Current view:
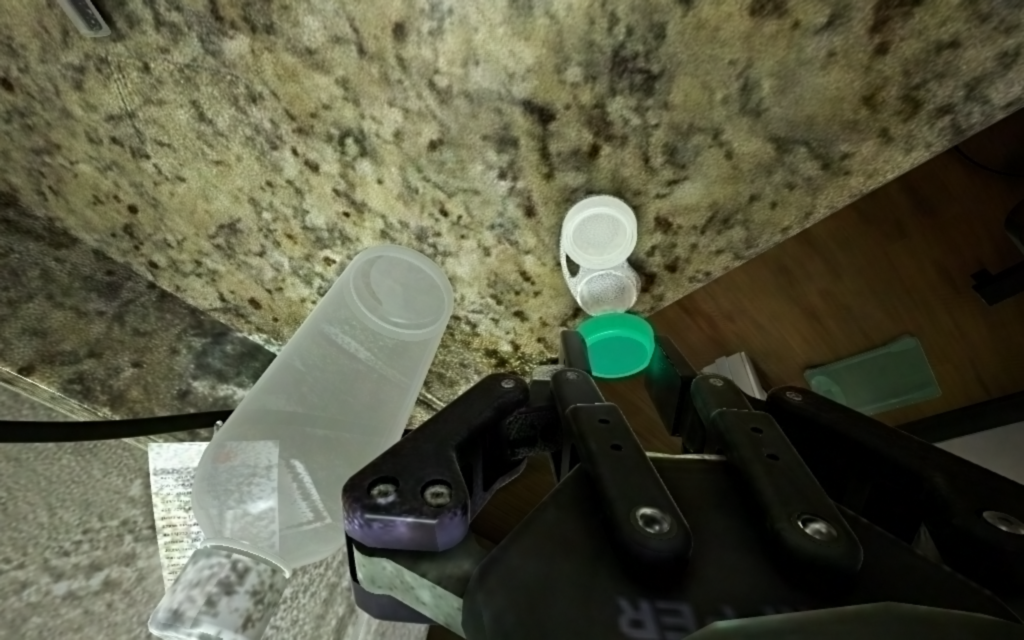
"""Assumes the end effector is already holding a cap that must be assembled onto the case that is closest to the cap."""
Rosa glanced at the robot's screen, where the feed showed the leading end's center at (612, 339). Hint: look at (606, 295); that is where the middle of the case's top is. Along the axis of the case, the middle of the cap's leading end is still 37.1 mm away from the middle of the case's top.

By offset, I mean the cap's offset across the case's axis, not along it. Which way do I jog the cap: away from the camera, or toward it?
away
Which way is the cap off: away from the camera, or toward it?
toward
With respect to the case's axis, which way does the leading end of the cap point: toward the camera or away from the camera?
toward
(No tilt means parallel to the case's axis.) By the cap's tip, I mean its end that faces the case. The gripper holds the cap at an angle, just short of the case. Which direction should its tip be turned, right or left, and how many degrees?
Right, 4 degrees
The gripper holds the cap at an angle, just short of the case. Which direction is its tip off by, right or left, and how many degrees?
Left, 4 degrees
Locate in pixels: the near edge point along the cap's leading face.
(611, 312)
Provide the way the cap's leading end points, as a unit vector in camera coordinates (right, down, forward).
[0.05, -0.75, 0.66]
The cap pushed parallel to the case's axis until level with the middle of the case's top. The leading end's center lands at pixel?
(609, 282)
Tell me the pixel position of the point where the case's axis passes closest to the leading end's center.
(608, 352)
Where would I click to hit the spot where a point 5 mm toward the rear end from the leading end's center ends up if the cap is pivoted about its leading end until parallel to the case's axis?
(612, 348)
